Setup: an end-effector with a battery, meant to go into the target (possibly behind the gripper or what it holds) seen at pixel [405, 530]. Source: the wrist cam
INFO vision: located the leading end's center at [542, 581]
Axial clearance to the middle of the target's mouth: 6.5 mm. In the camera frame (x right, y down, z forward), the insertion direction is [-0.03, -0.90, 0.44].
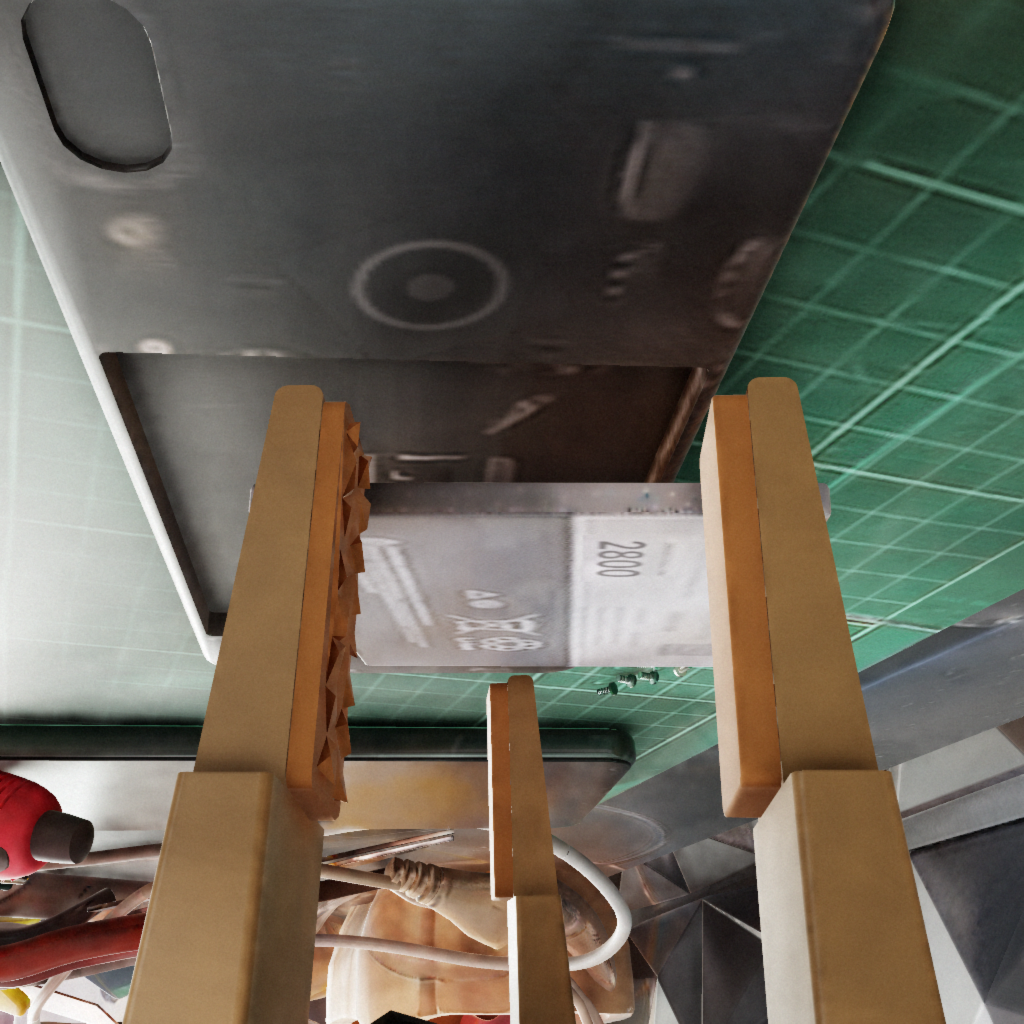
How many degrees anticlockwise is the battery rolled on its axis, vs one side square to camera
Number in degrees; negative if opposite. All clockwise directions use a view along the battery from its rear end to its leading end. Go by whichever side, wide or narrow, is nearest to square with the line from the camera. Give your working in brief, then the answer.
Across its leading end, its midline runs from [320, 580] to [767, 583]
Square to the camera, that would run from [319, 579] to [766, 584]
So it's rolled about 1° anticlockwise
=> 1
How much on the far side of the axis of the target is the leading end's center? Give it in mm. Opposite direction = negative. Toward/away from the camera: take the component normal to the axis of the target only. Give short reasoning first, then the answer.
Leading end at [542, 581], target at [405, 530]
Gap along the axis ≈ 6.5 mm
Pushed straight in, it lands at [539, 537]
Its miss has a component of 9.9 px further from the camera
Scale that way ≈ 3.19 px/mm
Offset = 9.9 / 3.19 = 3.1 mm
=> 3.1
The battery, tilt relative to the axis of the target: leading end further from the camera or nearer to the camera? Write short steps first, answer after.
If it were straight, the battery would be seen about 67° from end-on
It's seen about 74° from end-on
Its rear end leans 74 - 67 = 7° further from the camera, so its leading end points nearer to the camera
=> Nearer
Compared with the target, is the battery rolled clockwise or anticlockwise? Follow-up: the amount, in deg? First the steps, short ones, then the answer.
Across its leading end, its midline runs from [320, 580] to [767, 583]
Matched to the target, that would run from [316, 572] to [760, 591]
So it's rolled about 8° anticlockwise
=> Anticlockwise, 8°
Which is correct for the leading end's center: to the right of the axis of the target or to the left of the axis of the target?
Right
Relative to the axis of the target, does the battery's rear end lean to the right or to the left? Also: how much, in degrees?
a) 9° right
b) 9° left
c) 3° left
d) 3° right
c
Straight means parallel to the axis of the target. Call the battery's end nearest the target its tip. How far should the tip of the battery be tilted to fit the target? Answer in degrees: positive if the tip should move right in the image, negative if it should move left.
-3°
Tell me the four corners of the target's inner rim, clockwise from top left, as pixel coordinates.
[93, 351], [713, 366], [591, 637], [206, 636]
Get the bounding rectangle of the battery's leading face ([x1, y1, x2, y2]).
[247, 479, 831, 646]
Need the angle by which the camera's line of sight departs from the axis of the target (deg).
65°
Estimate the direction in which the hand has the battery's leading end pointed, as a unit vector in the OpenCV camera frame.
[0.02, -0.95, 0.33]
